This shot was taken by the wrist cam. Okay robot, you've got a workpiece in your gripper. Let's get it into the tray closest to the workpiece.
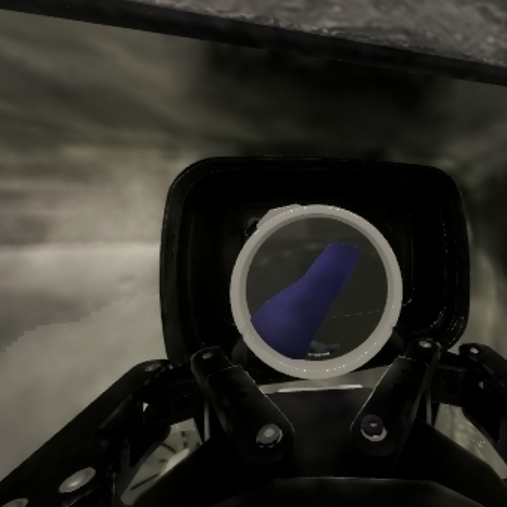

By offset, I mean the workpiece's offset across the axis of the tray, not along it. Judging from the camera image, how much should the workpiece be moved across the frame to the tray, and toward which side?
23.6 mm toward the right

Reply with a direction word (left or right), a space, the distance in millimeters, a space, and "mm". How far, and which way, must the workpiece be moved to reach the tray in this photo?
right 23.6 mm

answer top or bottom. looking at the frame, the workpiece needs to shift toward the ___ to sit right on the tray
top

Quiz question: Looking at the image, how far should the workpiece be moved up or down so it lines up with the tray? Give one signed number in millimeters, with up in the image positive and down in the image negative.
+11.1 mm

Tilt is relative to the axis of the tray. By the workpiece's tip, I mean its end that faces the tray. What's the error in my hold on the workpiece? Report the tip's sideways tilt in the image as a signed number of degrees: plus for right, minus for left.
11°

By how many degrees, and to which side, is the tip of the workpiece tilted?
11° to the right

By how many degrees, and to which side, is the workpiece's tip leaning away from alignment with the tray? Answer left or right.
11 degrees, right
